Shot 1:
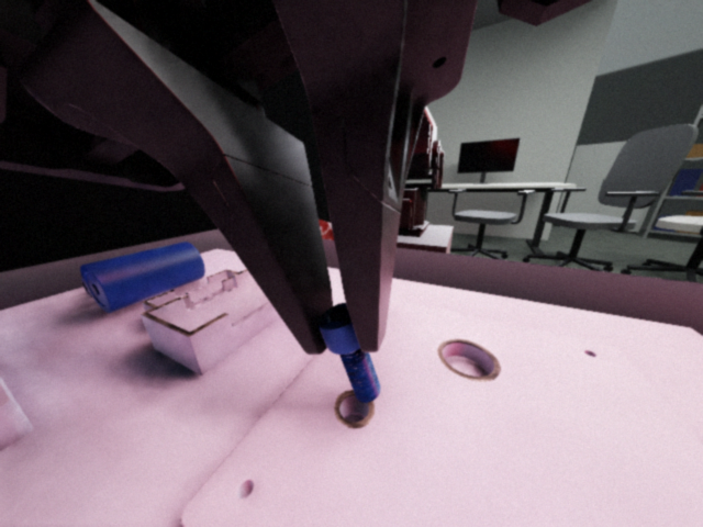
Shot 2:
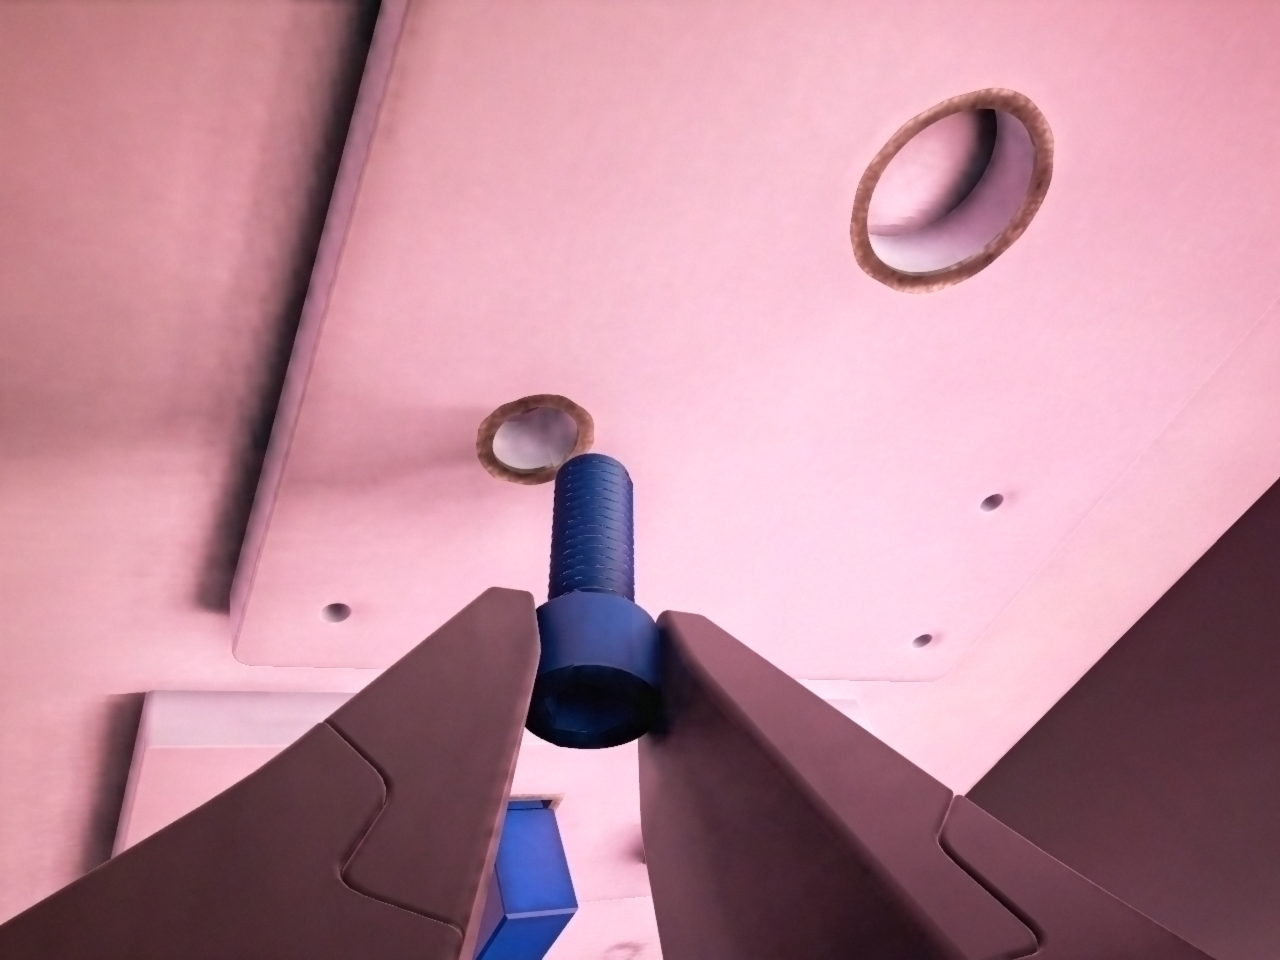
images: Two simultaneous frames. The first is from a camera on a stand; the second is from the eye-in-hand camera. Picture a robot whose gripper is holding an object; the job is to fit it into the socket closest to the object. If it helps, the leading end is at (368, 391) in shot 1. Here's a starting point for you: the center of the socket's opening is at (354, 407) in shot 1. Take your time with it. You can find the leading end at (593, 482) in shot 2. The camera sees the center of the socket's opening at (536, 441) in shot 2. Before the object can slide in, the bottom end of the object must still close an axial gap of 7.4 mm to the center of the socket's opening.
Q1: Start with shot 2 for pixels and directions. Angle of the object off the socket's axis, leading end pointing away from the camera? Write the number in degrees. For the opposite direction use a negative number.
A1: +5
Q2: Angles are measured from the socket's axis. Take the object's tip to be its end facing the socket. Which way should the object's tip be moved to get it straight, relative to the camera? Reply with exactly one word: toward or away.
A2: toward
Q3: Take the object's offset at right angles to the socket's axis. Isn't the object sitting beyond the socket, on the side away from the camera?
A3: Yes
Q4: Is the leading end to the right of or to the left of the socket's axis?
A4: Right
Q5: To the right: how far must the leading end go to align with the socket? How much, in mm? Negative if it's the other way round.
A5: -4
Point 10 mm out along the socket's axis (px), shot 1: (353, 383)
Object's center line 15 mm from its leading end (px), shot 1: (354, 352)
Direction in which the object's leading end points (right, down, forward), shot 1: [0.29, 0.91, 0.30]
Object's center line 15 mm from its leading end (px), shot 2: (591, 593)
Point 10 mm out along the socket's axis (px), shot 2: (557, 506)
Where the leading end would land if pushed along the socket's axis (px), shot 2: (576, 435)
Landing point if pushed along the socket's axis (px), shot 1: (368, 408)
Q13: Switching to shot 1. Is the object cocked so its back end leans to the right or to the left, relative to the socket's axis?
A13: Left
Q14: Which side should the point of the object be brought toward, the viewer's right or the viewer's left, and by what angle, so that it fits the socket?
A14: The viewer's left, 16°
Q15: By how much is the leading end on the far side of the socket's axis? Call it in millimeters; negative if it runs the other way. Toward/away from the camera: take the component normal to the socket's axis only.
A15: 0
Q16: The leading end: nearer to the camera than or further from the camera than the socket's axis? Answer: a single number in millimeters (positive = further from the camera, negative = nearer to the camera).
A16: 0
